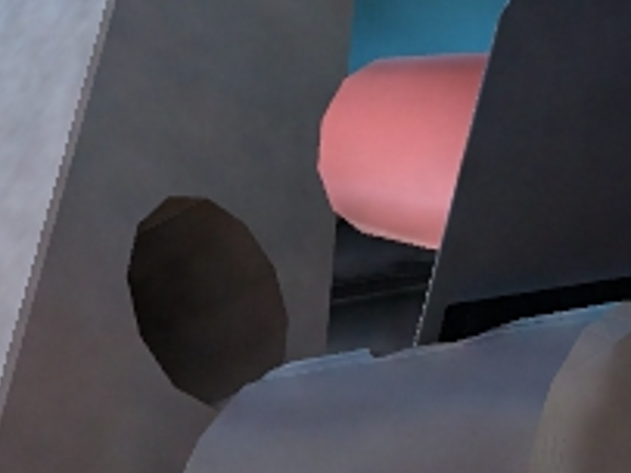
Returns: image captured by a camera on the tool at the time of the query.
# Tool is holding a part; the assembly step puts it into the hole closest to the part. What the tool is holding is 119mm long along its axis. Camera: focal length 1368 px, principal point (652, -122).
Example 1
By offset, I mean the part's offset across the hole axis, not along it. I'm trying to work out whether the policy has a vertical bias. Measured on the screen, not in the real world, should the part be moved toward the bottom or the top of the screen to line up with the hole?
Bottom

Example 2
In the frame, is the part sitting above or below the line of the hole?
Above

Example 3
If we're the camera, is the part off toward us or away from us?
away from us

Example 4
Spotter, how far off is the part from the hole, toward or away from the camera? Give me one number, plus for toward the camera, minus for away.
-4.5 mm

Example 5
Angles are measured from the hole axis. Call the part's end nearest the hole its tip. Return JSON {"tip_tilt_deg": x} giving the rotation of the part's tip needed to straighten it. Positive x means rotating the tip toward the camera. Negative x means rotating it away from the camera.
{"tip_tilt_deg": 21}

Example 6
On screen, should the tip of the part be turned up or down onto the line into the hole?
down

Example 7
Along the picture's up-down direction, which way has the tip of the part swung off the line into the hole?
Upward

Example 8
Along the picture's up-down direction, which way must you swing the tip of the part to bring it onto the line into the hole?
Downward
